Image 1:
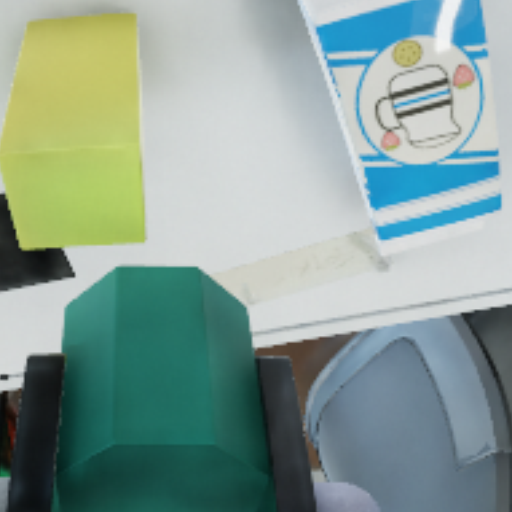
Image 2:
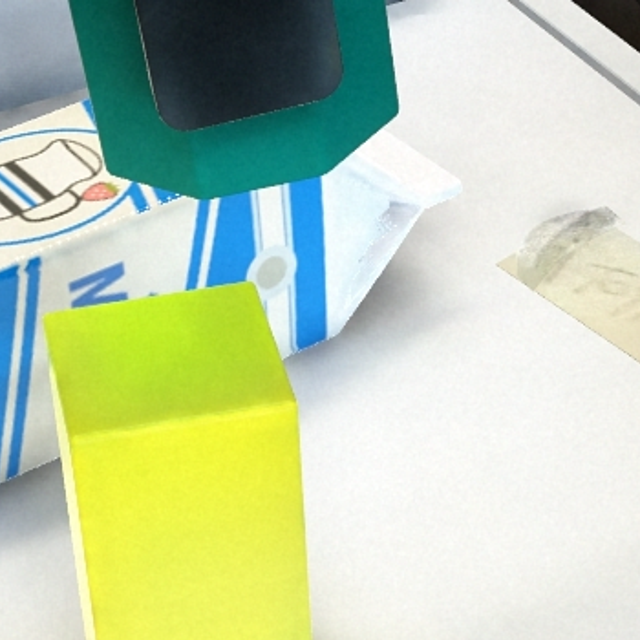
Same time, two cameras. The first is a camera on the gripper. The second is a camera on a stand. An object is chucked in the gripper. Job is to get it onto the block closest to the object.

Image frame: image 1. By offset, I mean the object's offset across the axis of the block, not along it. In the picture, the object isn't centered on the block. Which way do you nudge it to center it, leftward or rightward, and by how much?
Leftward, 18 mm
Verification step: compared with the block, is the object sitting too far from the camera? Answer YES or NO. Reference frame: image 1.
YES
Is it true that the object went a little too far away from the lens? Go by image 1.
Yes
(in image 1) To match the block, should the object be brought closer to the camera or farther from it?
Closer
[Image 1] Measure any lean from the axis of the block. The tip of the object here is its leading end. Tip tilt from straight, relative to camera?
5° away from the camera.
